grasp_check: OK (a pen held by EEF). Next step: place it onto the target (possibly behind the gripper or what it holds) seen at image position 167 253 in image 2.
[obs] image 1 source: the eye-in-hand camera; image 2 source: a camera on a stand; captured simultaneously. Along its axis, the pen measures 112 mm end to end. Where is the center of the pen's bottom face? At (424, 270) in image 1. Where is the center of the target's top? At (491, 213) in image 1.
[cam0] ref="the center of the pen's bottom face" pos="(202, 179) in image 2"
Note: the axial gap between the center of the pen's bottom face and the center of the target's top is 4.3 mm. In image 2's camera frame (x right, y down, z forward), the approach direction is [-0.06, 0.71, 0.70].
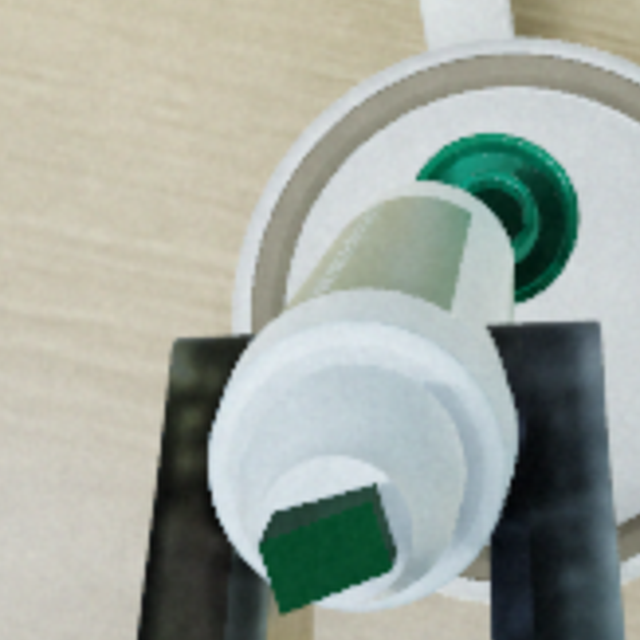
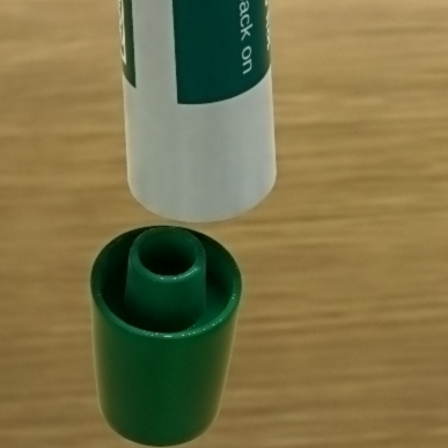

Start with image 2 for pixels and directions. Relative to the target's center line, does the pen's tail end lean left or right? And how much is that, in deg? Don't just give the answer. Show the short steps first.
Leading end at (202, 179)
20 mm back along its center line: (195, 46)
If it were straight, that would be at (208, 66)
The difference has a component of 14.6 px left
At about 8.35 px/mm, that's 14.6 / 8.35 = 1.7 mm
Its tail end leans asin(1.7 / 20) = 5° that way, so its leading end points right
=> left, 5 deg
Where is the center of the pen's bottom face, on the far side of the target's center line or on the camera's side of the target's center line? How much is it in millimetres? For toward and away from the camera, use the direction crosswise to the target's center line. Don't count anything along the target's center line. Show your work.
Leading end at (202, 179), target at (167, 253)
Gap along the axis ≈ 4.3 mm
Pushed straight on, it lands at (200, 203)
Its miss has a component of 51.5 px away from the camera
Scale that way ≈ 6.07 px/mm
Offset = 51.5 / 6.07 = 8.5 mm
=> far side, 8.5 mm
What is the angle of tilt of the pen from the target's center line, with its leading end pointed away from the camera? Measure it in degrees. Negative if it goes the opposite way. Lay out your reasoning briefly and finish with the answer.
If it were straight, the pen would be seen about 43° from end-on
It's seen about 53° from end-on
Its tail end leans 53 - 43 = 10° away from the camera, so its leading end points towards the camera
=> -10
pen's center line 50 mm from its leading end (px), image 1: (398, 347)
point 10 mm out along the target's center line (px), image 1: (490, 201)
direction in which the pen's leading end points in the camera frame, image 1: [0.05, -0.05, 1.00]
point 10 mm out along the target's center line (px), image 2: (170, 197)
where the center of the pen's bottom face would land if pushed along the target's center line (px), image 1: (426, 274)
